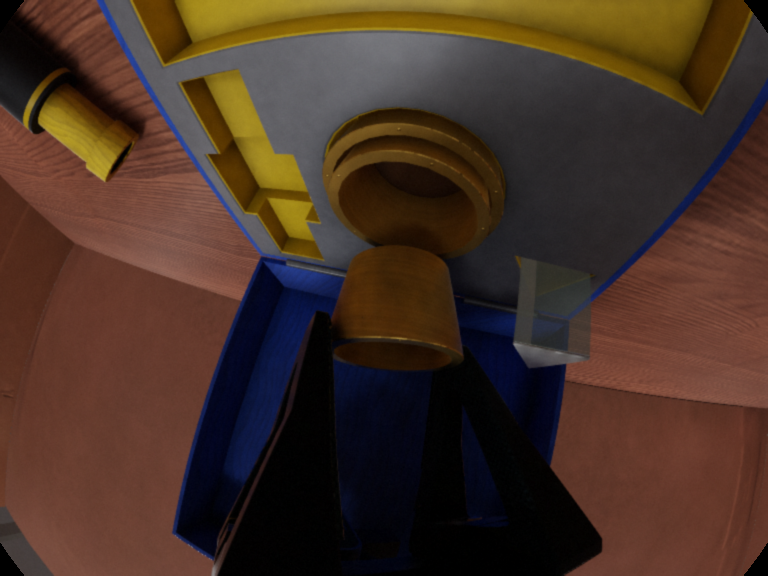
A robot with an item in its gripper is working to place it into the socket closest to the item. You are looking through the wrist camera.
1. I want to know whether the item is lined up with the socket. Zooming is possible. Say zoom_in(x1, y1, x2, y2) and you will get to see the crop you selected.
zoom_in(220, 100, 550, 430)
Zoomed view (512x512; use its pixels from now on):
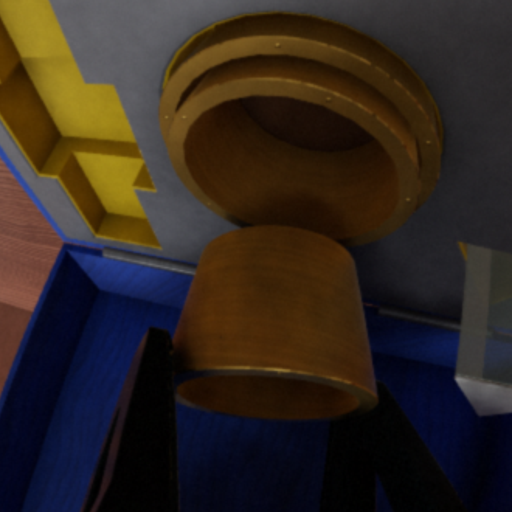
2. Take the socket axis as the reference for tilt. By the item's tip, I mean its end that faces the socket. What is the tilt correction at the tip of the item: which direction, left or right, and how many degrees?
Right, 10°
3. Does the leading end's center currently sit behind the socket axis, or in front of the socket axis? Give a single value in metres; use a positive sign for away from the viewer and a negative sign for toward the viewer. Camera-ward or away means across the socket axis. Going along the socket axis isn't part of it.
0.0198
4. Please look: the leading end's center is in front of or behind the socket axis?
behind
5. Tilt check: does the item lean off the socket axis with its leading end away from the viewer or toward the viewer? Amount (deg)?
3° away
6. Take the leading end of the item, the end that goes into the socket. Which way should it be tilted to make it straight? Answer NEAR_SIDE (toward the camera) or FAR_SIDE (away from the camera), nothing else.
NEAR_SIDE
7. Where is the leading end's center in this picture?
[277, 266]
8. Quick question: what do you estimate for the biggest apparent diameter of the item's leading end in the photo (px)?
155
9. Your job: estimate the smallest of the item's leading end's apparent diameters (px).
76
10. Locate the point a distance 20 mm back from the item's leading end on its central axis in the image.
[271, 352]
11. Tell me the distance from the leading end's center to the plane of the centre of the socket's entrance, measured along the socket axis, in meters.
0.0092
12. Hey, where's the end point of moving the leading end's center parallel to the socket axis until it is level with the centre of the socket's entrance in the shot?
[287, 232]
